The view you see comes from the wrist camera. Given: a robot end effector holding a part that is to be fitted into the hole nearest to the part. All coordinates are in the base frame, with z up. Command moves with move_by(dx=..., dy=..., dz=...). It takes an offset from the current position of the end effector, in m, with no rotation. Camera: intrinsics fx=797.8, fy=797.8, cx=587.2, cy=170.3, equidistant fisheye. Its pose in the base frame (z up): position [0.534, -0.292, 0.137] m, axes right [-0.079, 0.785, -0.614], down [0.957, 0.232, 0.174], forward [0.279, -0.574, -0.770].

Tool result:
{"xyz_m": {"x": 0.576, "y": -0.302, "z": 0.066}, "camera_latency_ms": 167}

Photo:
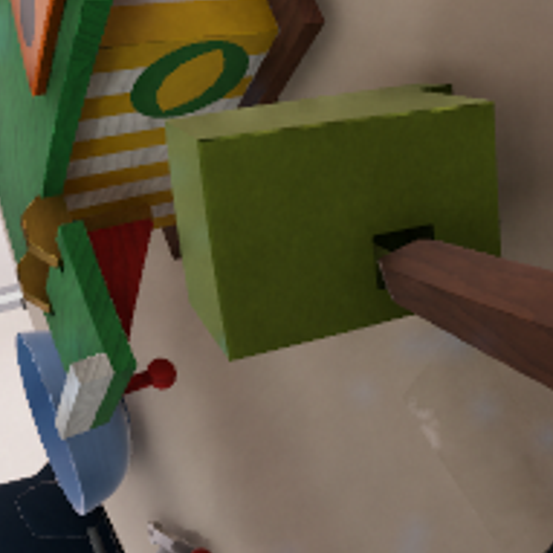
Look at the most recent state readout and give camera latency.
167 ms
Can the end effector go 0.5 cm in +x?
move_by(dx=0.005, dy=0.000, dz=0.000)
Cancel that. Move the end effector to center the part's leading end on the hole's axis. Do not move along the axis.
move_by(dx=0.002, dy=0.001, dz=-0.005)
